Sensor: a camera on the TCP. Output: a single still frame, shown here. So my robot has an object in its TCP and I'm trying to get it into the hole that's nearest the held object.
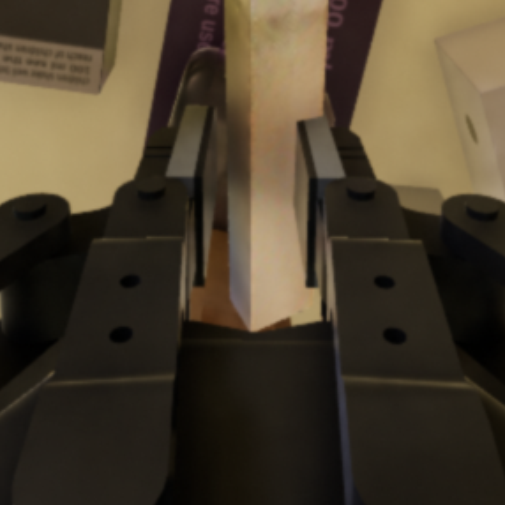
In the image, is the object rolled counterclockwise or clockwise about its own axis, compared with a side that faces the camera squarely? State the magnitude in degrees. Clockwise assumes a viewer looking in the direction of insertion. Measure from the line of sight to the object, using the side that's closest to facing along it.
counterclockwise, 30°
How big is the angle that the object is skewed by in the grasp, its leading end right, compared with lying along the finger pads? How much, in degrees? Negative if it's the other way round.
0
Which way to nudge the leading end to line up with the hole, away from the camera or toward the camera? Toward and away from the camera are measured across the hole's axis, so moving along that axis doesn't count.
toward
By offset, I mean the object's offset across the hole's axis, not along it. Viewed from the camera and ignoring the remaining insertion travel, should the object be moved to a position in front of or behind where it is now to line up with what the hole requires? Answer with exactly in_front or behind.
in_front
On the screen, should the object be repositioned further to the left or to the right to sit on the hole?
It should be repositioned further to the left.
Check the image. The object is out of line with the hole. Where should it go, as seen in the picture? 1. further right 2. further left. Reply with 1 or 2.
2
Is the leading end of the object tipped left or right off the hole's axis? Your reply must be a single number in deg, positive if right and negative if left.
13
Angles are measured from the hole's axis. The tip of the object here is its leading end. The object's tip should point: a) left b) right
a
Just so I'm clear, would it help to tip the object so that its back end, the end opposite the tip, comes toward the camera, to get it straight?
No
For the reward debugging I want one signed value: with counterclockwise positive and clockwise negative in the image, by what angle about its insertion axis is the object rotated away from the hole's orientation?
27°
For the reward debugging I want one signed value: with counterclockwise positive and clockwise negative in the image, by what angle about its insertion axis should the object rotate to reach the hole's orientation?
-27°
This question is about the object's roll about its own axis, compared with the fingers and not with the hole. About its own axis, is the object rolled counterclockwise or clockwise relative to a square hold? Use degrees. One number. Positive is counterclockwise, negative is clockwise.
27
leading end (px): (271, 303)
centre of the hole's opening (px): (238, 331)
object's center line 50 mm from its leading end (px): (274, 138)
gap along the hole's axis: 5 mm
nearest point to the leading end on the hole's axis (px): (243, 314)
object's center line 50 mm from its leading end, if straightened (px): (329, 127)
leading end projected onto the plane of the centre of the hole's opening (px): (265, 319)
